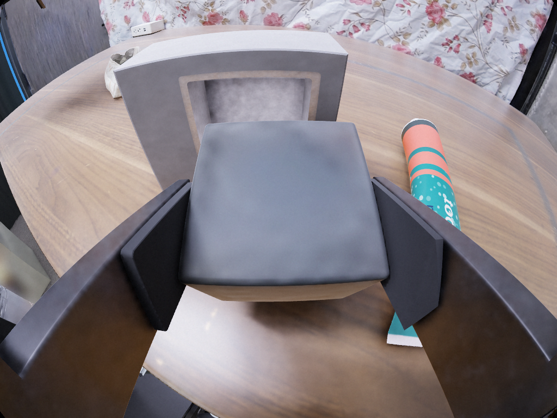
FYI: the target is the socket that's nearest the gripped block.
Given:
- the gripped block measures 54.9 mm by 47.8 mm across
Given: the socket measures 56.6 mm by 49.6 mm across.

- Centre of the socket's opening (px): (250, 123)
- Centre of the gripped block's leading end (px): (280, 160)
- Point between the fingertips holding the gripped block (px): (282, 212)
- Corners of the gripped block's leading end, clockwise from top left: (204, 122), (355, 120), (332, 189), (227, 190)
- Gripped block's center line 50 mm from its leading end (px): (283, 278)
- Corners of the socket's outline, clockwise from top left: (186, 82), (312, 78), (303, 160), (204, 161)
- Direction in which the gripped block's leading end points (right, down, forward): [-0.02, -0.89, 0.46]
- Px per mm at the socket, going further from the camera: 1.7
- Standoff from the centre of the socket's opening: 23.8 mm
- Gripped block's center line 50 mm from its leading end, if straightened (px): (281, 271)
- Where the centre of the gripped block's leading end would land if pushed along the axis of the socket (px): (279, 129)
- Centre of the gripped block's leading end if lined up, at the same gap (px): (245, 153)

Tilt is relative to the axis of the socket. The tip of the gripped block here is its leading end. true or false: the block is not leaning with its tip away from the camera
true

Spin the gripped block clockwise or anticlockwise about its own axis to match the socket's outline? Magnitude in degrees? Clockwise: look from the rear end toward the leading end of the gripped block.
Clockwise, 1.2°

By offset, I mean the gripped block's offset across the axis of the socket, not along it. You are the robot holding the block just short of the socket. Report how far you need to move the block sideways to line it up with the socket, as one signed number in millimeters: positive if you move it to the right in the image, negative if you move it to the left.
-15.0 mm

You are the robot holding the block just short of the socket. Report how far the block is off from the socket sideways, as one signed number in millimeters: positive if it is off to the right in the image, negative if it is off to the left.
+15.0 mm

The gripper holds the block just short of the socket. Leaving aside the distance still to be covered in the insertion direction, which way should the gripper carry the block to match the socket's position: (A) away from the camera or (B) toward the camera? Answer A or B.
B

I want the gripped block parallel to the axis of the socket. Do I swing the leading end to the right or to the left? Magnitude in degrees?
Right, 1.8°
